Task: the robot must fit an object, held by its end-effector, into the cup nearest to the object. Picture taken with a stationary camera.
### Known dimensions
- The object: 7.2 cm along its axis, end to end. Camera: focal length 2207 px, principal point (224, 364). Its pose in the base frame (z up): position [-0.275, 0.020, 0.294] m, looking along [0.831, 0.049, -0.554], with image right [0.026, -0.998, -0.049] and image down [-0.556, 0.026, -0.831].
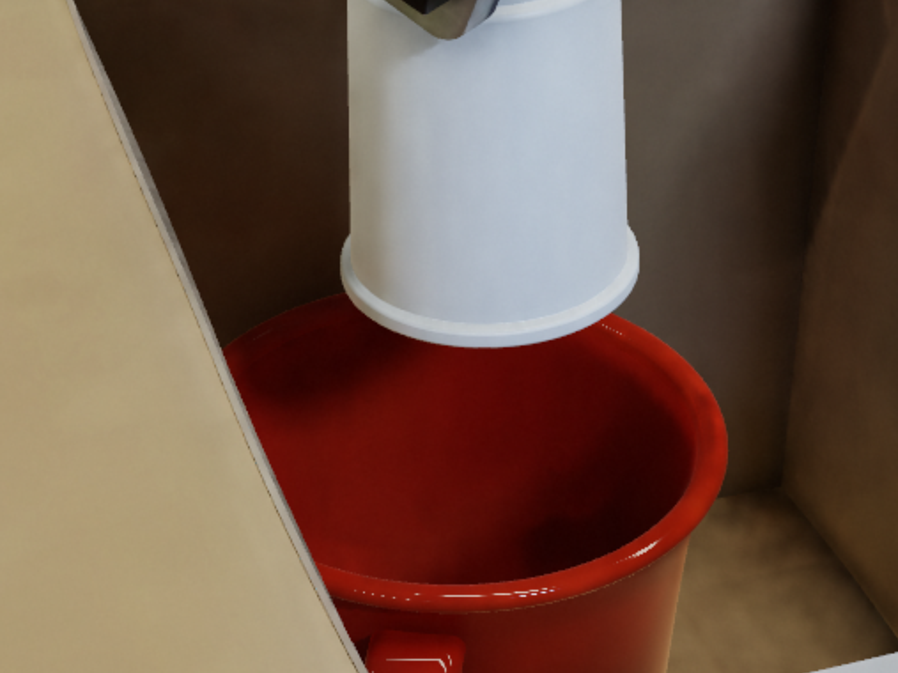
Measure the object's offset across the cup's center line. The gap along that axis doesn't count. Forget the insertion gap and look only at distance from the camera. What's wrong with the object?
Too close to the camera.

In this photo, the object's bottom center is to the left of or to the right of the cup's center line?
right

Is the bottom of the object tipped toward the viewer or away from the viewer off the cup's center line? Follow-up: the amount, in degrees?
0°

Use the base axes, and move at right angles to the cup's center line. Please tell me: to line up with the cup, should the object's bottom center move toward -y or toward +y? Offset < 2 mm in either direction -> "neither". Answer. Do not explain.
+y

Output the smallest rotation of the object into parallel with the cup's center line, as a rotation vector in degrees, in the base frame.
[2, 0, 0]

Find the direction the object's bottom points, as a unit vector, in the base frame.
[0.00, -0.03, -1.00]

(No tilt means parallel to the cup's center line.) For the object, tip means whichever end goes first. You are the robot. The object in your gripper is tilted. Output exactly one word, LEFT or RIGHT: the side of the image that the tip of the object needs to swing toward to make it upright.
LEFT

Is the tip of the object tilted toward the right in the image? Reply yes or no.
yes

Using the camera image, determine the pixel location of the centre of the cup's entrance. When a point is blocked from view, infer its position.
(446, 422)

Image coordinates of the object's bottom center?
(488, 272)

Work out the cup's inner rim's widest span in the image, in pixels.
505

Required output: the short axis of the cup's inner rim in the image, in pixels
289

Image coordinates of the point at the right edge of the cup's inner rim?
(702, 426)

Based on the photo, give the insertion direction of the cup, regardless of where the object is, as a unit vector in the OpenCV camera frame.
[0.05, 0.83, 0.55]

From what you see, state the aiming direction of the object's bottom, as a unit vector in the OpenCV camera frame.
[0.08, 0.83, 0.56]

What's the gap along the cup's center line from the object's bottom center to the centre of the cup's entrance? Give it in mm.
30.9 mm

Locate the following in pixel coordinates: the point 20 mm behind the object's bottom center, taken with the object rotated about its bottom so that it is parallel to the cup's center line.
(491, 158)
